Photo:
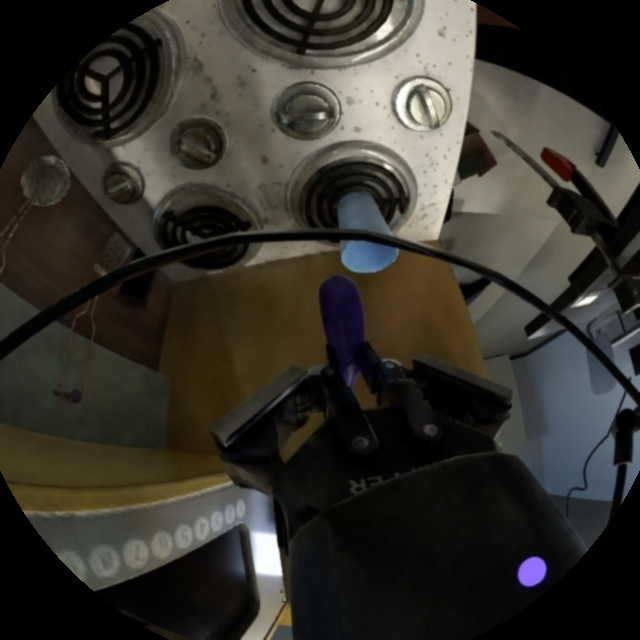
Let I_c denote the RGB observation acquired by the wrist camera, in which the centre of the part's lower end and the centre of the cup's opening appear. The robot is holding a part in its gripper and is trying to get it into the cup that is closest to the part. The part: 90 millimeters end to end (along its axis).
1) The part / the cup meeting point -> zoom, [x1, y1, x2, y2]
[180, 190, 400, 410]
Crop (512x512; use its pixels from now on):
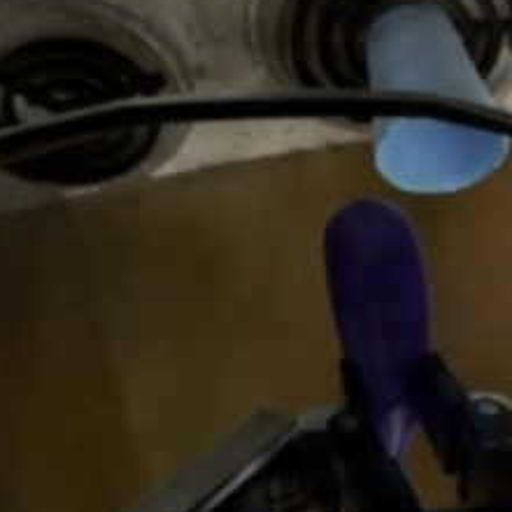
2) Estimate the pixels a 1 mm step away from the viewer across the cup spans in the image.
1.8
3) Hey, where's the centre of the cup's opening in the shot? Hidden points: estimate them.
(442, 152)
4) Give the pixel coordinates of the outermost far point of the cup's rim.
(446, 190)
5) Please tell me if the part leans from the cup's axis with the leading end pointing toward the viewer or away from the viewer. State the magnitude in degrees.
14° toward
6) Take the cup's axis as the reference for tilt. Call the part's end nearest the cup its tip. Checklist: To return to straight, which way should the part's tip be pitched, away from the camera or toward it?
The tip should be pitched 14° away from the camera.
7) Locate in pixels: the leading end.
(361, 200)
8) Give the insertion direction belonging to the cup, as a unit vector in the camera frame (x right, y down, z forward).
[-0.08, -0.89, 0.44]
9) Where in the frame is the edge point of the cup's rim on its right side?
(506, 141)
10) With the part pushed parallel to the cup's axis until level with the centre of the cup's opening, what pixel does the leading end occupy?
(355, 157)
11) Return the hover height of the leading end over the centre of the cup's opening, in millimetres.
19.0
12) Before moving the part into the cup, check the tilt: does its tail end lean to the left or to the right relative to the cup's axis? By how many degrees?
0°
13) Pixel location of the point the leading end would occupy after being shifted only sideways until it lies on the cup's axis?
(453, 194)
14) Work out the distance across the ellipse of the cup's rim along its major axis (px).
130
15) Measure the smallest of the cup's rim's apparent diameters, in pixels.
83
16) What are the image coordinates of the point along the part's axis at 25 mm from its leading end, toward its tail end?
(373, 273)
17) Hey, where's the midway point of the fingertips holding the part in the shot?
(387, 379)
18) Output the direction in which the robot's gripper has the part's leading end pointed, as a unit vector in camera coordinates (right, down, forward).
[-0.13, -0.97, 0.22]
